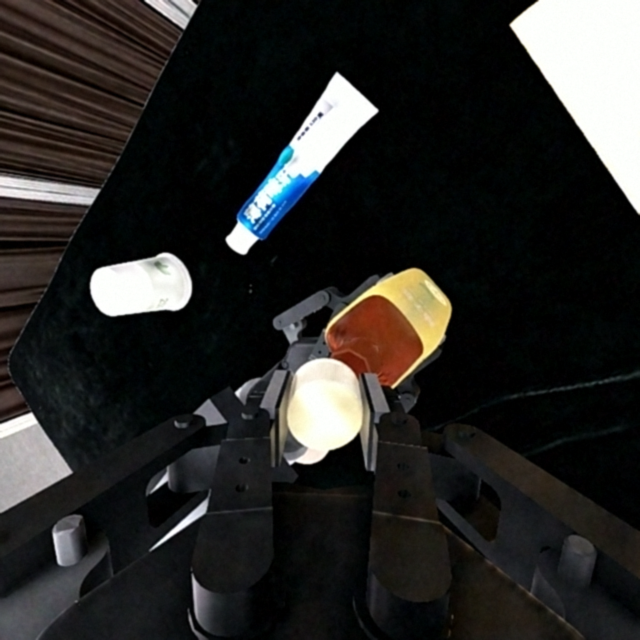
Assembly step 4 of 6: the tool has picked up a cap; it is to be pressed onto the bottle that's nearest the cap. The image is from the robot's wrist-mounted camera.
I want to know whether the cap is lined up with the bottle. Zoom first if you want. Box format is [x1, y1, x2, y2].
[260, 310, 400, 450]
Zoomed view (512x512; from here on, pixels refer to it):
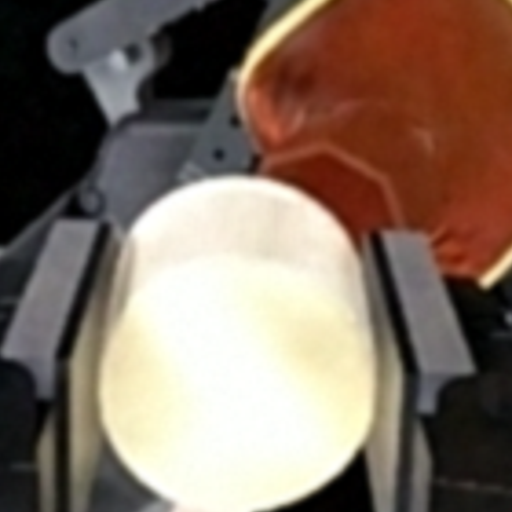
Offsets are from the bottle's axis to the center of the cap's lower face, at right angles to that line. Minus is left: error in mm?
-4.2 mm
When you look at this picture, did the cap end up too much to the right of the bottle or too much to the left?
left
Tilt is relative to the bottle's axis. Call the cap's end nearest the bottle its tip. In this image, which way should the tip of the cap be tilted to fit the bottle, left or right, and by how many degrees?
Right, 21 degrees
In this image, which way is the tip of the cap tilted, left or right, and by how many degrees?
Left, 21 degrees
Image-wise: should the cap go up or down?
Up
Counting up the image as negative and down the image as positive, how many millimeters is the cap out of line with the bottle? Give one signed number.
+2.2 mm
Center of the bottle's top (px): (322, 229)
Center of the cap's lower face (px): (240, 293)
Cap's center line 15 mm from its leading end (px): (239, 349)
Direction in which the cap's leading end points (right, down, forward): [0.03, -0.23, 0.97]
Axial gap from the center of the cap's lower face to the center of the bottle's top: 18.9 mm
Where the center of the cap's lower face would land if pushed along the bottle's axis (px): (292, 240)
